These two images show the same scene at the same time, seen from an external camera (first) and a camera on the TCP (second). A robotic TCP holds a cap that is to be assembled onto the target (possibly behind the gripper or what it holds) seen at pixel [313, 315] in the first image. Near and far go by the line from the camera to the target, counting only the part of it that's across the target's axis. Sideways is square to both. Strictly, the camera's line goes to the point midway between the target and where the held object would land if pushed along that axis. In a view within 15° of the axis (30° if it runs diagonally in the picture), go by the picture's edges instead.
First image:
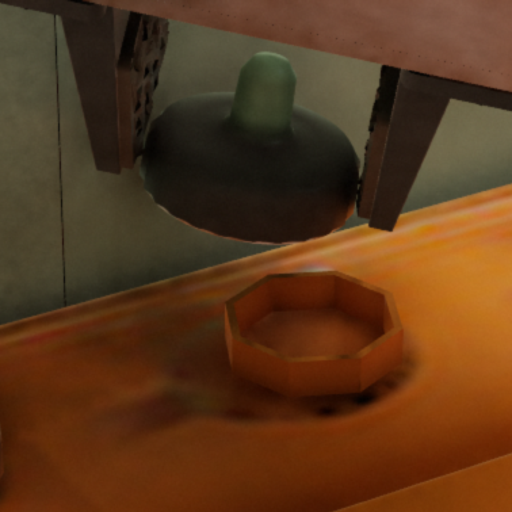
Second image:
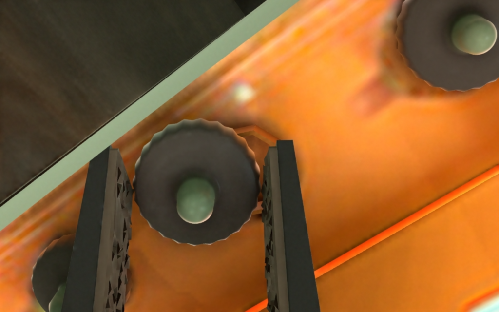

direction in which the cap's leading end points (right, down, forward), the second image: [-0.06, -0.29, 0.95]
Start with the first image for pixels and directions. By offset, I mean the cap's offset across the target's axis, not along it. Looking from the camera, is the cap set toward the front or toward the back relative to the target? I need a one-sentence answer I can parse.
It is set toward the back.
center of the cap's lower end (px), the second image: (198, 177)
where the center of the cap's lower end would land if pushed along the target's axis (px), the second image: (209, 156)
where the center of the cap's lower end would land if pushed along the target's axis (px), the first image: (246, 291)
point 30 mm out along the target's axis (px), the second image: (234, 214)
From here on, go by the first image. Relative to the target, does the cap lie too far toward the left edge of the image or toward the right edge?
It lies too far toward the left edge.
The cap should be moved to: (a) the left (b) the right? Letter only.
b
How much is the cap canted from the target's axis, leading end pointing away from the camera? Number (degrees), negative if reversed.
-1
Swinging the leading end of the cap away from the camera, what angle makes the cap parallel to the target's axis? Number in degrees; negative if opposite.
+1
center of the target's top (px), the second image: (246, 175)
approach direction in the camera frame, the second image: [0.10, -0.33, 0.94]
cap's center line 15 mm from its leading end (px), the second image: (196, 196)
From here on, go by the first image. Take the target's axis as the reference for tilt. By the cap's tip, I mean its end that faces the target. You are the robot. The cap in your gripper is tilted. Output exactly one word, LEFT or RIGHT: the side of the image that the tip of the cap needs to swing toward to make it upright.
RIGHT
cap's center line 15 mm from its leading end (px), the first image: (261, 112)
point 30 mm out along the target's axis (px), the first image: (315, 155)
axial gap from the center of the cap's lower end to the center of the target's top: 1.90 cm
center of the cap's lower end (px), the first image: (246, 192)
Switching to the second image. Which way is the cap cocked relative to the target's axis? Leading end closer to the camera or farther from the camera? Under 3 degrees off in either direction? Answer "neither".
farther
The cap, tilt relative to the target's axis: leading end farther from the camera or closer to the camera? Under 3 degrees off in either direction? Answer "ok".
farther
